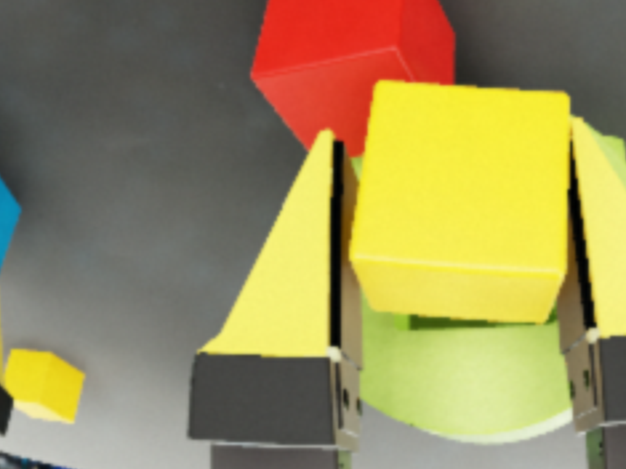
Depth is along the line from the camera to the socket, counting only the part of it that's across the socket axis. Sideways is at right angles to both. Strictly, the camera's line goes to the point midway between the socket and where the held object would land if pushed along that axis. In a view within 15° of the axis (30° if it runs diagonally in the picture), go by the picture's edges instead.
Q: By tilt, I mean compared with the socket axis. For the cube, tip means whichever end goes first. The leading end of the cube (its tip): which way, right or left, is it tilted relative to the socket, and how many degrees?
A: Left, 6.6°
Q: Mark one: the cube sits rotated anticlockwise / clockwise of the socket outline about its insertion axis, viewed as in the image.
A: clockwise
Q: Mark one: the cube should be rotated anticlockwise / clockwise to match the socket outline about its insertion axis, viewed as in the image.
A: anticlockwise
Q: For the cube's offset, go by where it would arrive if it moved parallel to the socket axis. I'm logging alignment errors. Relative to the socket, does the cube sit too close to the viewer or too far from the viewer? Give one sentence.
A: It sits too close to the viewer.
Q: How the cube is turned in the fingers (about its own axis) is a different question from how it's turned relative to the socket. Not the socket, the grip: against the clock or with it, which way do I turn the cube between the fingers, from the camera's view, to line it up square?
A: against
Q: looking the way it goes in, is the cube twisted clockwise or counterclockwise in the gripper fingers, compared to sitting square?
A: clockwise
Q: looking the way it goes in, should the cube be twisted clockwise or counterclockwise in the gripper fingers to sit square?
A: counterclockwise
